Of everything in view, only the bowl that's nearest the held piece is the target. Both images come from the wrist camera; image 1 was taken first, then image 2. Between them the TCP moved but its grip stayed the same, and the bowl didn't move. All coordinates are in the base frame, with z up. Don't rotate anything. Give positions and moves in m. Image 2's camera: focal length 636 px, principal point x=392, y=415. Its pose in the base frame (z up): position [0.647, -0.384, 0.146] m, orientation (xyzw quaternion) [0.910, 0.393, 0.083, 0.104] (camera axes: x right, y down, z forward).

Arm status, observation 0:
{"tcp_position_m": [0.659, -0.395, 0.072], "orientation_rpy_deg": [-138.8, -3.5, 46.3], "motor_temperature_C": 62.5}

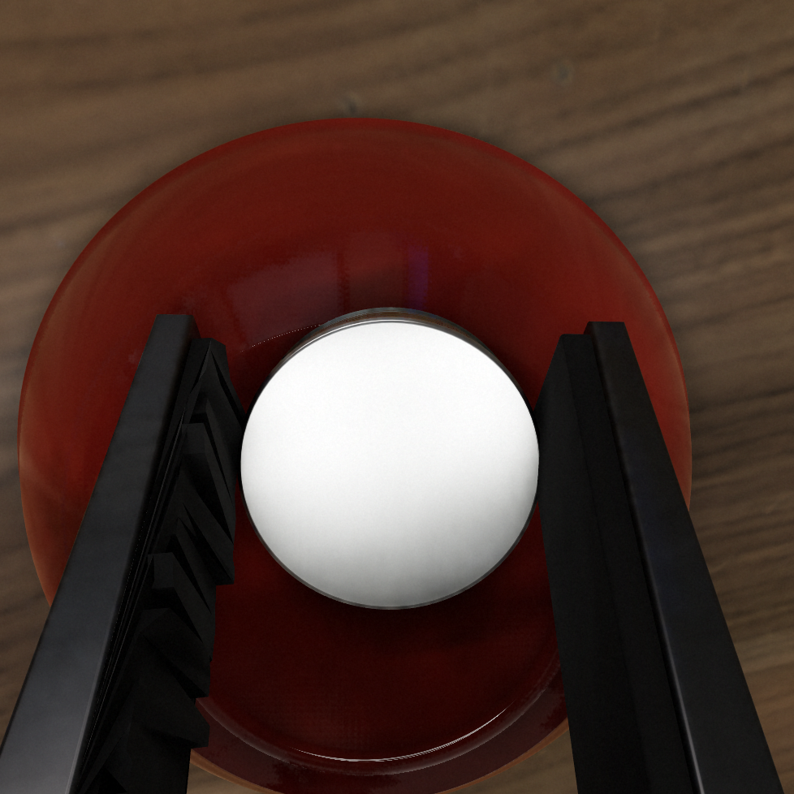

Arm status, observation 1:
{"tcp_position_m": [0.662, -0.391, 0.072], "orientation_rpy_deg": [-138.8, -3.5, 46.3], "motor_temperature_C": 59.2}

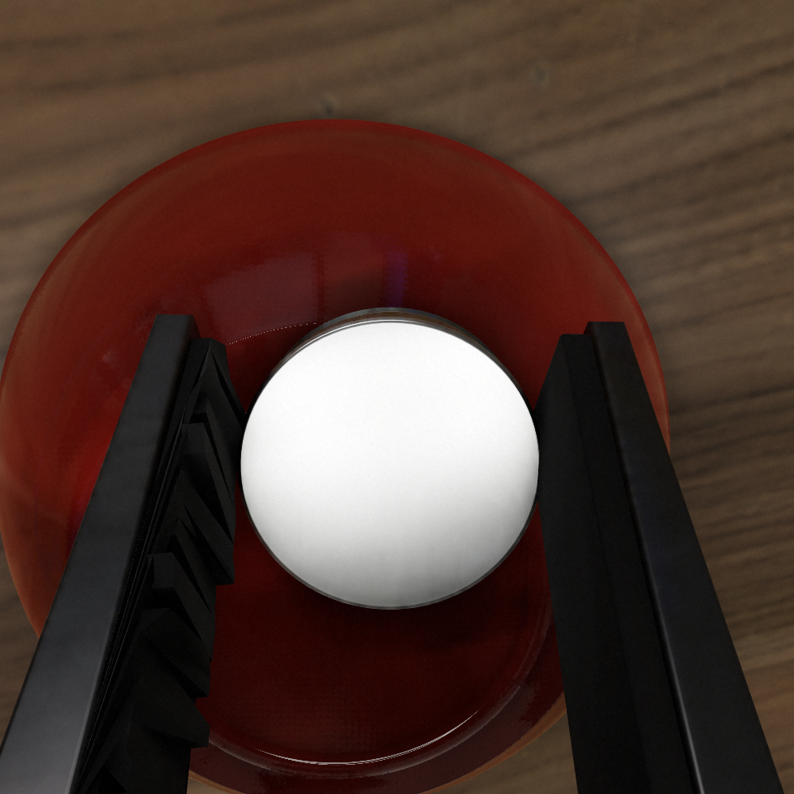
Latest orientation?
[-138.8, -3.5, 46.3]

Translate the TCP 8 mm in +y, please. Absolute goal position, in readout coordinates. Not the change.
[0.662, -0.383, 0.072]
